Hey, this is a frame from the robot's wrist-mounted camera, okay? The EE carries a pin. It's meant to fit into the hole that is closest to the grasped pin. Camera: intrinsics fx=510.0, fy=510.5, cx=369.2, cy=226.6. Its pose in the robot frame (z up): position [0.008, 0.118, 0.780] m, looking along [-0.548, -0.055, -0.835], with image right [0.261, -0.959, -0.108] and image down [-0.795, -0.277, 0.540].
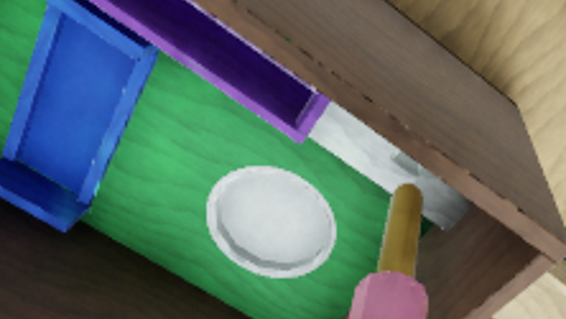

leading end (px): (409, 188)
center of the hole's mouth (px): (415, 156)
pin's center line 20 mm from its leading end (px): (398, 255)
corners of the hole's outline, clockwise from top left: (412, 133), (439, 153), (418, 177), (391, 158)
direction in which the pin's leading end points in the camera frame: [0.15, -0.64, 0.75]
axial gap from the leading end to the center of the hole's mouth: 20.9 mm
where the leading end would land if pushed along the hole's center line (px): (412, 146)
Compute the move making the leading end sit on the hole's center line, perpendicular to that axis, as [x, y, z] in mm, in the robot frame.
[-2.1, -1.4, 0.0]
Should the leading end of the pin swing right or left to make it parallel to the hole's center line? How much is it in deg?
2° left
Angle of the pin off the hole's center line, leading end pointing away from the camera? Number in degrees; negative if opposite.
-8
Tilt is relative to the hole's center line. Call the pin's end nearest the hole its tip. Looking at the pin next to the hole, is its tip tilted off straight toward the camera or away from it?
Its tip is tilted off toward the camera.
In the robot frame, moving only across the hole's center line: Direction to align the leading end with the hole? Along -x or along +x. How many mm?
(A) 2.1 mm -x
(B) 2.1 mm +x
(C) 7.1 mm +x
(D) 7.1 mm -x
A
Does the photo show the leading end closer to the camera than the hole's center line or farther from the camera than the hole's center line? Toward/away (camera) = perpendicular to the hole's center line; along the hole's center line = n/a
closer
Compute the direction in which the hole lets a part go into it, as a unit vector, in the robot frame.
[0.00, 0.00, -1.00]
